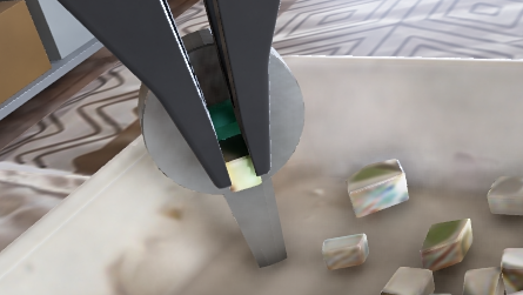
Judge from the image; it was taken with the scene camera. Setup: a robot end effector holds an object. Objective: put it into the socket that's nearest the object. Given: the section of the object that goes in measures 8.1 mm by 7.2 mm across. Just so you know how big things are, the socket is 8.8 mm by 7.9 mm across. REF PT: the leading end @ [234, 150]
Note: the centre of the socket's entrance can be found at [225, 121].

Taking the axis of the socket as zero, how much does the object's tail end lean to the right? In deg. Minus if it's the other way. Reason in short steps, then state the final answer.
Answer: Leading end at [234, 150]
10 mm back along its center line: [241, 169]
If it were straight, that would be at [241, 168]
The difference has a component of 0.8 px to the left
At about 4.41 px/mm, that's 0.8 / 4.41 = 0.2 mm
Its tail end leans asin(0.2 / 10) = 1° that way, so its leading end points to the right
So: -1
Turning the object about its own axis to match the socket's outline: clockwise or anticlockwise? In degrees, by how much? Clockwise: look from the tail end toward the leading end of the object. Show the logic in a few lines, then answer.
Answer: Across its leading end, its midline runs from [221, 155] to [247, 146]
Matched to the socket, that would run from [221, 155] to [246, 146]
So it's rolled about 0°
So: 0°
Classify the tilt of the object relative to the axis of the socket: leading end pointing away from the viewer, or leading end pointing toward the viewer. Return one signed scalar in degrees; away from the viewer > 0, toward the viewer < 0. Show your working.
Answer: If it were straight, the object would be seen about 26° from end-on
It's seen about 27° from end-on
Its tail end leans 27 - 26 = 1° away from the viewer, so its leading end points toward the viewer
So: -1
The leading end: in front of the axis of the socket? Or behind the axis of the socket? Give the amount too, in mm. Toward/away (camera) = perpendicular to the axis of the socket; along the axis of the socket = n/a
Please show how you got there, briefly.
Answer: Leading end at [234, 150], socket at [225, 121]
Gap along the axis ≈ 8.7 mm
Pushed straight in, it lands at [228, 136]
Its miss has a component of 14.7 px away from the viewer
Scale that way ≈ 3.72 px/mm
Offset = 14.7 / 3.72 = 4.0 mm
So: behind, 4.0 mm
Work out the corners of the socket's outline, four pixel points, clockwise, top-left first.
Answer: [204, 111], [235, 100], [245, 131], [215, 142]
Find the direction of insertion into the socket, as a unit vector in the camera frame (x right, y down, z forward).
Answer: [-0.22, -0.39, 0.89]
